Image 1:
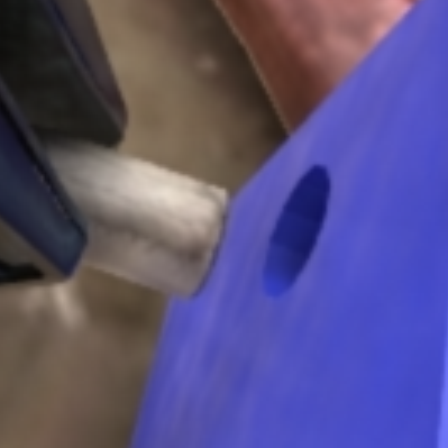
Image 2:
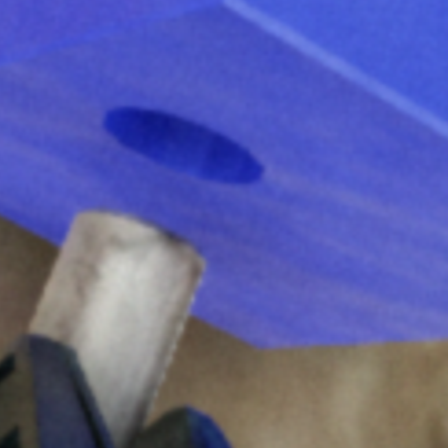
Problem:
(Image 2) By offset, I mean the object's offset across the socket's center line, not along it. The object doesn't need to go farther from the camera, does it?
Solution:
No, it doesn't.

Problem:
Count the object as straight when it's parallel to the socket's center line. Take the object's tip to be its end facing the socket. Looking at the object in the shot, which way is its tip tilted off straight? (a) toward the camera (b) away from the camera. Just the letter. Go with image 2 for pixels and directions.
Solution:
a
